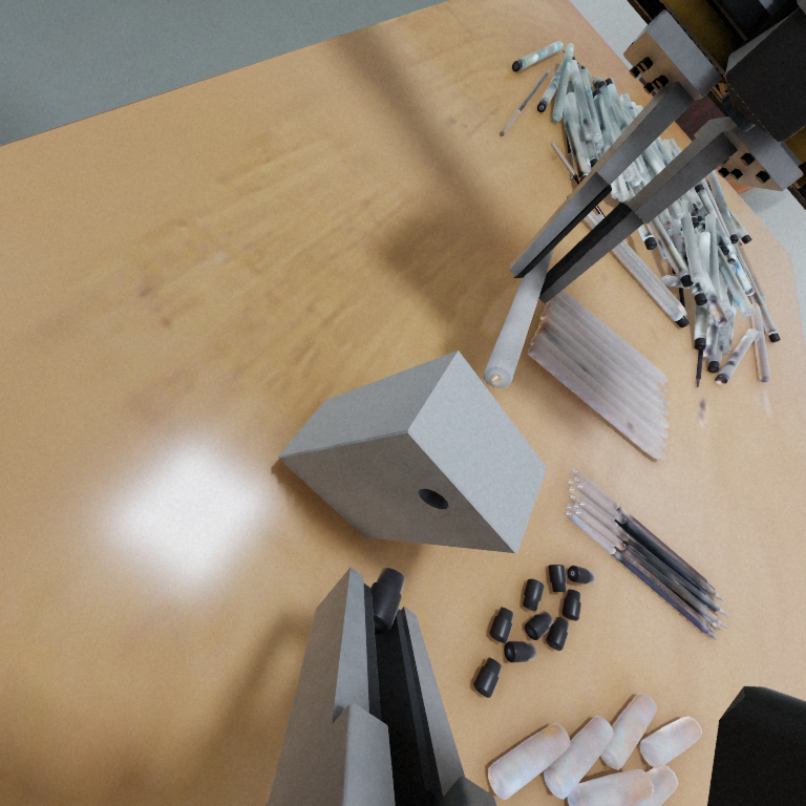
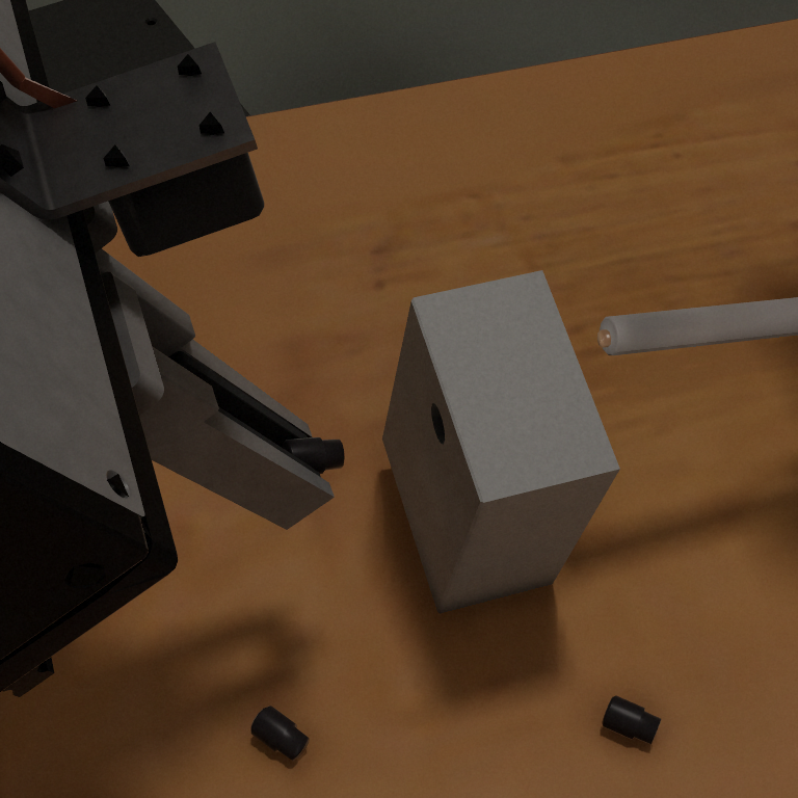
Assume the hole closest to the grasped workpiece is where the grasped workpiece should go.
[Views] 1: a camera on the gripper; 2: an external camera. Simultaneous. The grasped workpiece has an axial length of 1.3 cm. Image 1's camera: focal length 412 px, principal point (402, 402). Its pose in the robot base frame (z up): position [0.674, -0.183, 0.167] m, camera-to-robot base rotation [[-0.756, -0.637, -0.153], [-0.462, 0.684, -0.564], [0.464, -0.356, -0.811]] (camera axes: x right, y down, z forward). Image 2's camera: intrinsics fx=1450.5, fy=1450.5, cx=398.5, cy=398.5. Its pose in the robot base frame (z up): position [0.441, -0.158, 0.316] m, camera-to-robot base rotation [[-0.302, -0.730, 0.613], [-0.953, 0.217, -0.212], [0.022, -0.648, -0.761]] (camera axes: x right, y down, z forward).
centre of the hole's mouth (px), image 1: (433, 499)
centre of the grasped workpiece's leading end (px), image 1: (393, 575)
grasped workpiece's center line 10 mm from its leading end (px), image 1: (377, 613)
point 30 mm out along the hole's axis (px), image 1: (380, 600)
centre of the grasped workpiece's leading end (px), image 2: (339, 453)
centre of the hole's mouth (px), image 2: (438, 423)
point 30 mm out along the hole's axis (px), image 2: (307, 454)
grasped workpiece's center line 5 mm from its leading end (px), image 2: (317, 455)
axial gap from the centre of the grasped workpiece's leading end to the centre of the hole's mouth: 23.0 mm
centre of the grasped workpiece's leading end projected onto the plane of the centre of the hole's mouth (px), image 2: (438, 430)
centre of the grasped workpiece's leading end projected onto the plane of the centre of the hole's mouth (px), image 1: (431, 501)
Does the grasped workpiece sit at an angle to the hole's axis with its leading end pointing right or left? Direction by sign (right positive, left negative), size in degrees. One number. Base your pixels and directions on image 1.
-5
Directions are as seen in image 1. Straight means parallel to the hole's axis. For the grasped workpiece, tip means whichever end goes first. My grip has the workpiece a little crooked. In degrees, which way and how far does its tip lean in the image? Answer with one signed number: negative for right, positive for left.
5°
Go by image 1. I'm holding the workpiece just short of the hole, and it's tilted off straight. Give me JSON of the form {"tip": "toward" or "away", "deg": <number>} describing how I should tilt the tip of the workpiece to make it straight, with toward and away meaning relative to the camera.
{"tip": "toward", "deg": 12}
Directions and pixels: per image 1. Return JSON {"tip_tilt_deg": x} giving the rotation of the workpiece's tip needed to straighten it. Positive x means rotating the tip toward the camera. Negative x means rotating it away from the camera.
{"tip_tilt_deg": 12}
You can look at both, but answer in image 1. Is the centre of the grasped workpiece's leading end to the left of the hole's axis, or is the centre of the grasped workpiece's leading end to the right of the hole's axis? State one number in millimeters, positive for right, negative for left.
-0.1
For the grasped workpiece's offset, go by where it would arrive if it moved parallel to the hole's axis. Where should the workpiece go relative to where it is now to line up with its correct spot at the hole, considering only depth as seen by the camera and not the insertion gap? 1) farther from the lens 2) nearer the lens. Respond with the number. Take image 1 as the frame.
2
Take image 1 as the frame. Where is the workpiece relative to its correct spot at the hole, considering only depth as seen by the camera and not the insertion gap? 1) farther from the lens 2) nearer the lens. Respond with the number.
1
